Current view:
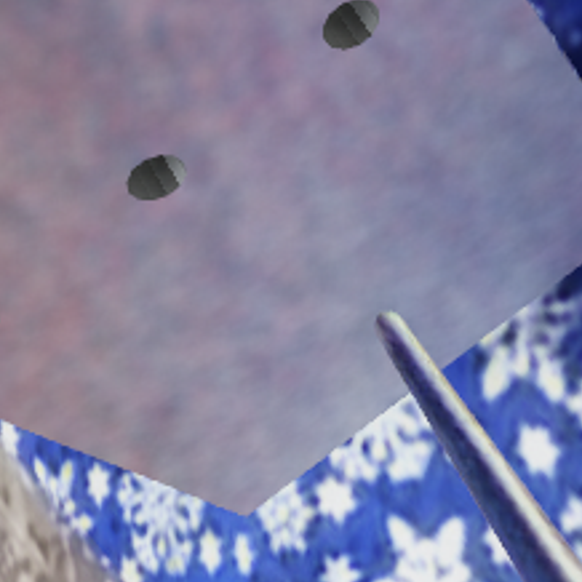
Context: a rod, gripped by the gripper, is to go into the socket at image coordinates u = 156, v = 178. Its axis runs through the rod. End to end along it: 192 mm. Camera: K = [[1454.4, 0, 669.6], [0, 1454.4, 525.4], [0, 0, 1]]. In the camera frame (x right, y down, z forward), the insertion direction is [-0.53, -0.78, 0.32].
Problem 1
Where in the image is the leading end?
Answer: (379, 312)
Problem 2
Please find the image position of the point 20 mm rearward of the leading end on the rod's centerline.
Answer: (509, 508)
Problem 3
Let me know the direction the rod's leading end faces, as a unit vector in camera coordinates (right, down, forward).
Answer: [-0.55, -0.80, 0.25]
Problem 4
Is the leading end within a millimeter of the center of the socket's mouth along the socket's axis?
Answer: No
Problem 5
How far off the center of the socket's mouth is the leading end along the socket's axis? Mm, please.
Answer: 22.3 mm
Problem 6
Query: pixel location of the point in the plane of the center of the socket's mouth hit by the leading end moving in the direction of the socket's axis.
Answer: (258, 120)
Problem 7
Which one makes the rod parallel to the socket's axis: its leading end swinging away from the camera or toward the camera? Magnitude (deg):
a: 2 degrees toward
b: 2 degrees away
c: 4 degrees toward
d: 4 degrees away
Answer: d
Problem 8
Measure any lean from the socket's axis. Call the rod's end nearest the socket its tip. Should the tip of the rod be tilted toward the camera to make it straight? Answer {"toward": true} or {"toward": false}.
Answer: {"toward": false}
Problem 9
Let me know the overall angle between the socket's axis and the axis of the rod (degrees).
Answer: 5 degrees
